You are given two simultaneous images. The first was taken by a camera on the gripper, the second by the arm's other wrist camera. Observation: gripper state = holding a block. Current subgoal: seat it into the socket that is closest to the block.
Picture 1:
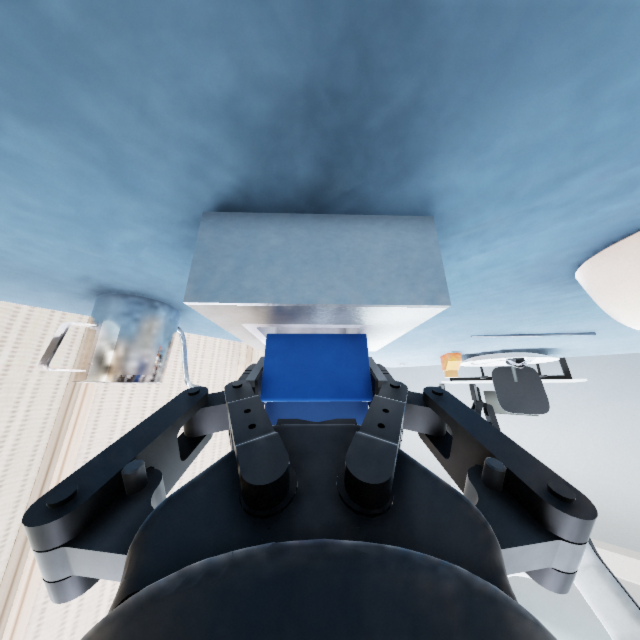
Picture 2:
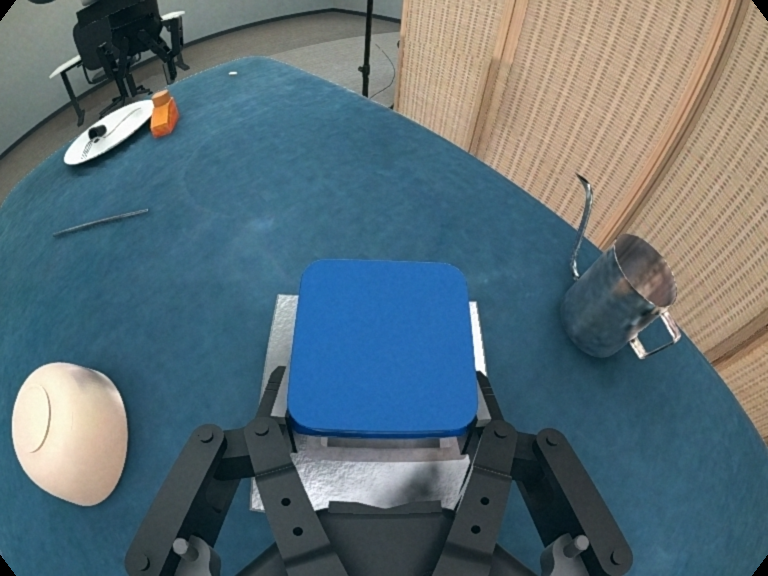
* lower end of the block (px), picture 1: [316, 347]
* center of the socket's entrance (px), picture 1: [309, 339]
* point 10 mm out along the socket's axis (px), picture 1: [309, 352]
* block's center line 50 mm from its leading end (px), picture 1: [316, 420]
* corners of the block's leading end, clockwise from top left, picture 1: [265, 333], [367, 333], [351, 357], [280, 357]
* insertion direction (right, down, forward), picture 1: [0.00, -0.95, 0.31]
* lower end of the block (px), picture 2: [378, 375]
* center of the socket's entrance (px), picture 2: [387, 386]
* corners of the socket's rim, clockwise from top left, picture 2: [329, 327], [444, 330], [453, 446], [320, 446]
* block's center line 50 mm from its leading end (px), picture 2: [383, 345]
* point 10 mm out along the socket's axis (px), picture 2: [389, 380]
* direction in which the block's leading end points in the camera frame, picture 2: [-0.05, 0.47, 0.88]
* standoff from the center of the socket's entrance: 5.5 mm
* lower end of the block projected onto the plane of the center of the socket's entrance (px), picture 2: [377, 378]
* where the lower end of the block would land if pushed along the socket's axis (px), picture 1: [316, 340]
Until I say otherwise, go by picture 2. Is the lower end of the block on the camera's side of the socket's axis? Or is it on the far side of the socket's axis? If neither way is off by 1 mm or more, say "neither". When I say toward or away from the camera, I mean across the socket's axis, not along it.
far side
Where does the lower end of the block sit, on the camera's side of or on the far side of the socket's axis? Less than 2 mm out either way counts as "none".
far side
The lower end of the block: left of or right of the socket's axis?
left
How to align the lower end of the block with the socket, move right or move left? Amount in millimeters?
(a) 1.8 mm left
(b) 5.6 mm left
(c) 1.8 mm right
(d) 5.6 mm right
d
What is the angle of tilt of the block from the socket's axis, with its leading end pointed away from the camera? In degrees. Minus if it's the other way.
5
